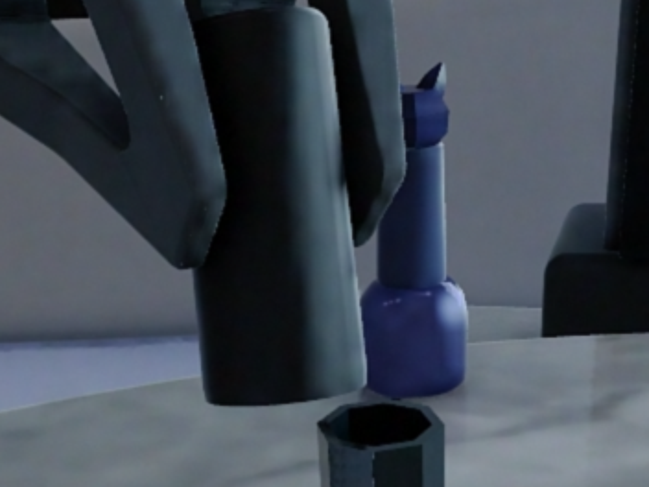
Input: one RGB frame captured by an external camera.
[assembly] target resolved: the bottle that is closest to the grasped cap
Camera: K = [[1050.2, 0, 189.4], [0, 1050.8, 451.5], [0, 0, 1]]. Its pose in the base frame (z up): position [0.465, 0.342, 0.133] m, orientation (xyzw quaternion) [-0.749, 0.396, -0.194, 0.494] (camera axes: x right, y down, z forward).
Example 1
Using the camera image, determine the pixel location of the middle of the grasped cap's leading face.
(284, 391)
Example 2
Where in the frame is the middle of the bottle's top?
(379, 423)
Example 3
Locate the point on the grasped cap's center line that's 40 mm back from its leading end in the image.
(251, 59)
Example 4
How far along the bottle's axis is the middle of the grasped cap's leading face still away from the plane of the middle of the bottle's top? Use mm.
5.1 mm
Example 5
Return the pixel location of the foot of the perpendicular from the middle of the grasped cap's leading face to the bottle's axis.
(378, 386)
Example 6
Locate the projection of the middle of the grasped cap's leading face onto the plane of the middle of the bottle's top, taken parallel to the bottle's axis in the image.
(287, 427)
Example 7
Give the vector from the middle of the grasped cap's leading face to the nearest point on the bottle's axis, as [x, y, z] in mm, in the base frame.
[6.1, -10.0, 0.0]
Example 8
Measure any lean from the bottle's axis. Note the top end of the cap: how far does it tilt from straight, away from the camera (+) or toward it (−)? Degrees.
14.2°
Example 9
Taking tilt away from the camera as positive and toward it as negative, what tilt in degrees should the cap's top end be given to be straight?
-14.2°
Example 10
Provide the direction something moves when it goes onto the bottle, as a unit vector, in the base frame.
[0.00, 0.00, -1.00]
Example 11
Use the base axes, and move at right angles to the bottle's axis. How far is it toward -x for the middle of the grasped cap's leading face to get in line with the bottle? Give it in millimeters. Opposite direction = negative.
-6.1
